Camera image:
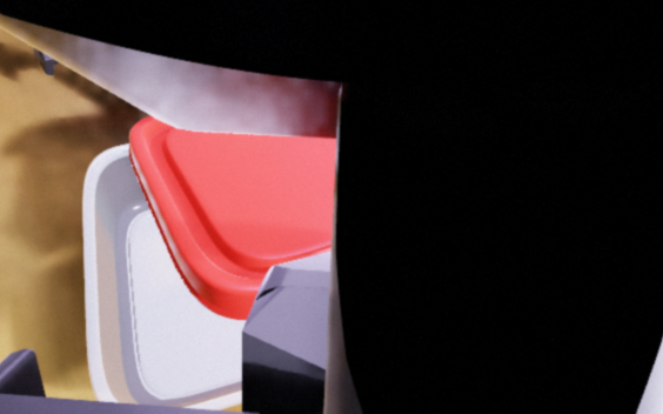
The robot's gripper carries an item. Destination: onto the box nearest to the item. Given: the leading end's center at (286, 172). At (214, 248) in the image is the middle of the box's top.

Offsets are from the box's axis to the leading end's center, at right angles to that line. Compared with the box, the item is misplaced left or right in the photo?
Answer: Right
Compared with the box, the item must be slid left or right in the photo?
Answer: Left
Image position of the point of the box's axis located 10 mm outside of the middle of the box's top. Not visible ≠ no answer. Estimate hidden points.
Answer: (216, 239)
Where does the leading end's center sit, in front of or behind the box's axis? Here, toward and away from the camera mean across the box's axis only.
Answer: behind
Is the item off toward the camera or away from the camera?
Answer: away from the camera
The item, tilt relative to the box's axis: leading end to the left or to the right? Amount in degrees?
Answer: right, 15°
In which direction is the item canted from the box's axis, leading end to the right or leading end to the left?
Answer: right
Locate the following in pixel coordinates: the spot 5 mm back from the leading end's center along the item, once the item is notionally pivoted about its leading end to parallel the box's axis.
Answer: (288, 166)
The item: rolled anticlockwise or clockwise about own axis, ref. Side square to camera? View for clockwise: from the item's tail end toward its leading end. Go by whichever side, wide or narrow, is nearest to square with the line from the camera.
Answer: anticlockwise
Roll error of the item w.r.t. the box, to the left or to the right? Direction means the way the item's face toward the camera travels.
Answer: right
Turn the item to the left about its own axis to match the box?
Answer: yes
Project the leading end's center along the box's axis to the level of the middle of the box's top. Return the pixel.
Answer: (266, 228)
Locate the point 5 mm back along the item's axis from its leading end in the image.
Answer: (285, 163)
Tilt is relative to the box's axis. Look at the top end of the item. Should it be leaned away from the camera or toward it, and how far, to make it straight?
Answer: Toward the camera, 21 degrees
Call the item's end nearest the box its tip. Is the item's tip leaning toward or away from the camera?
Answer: It's leaning toward the camera.
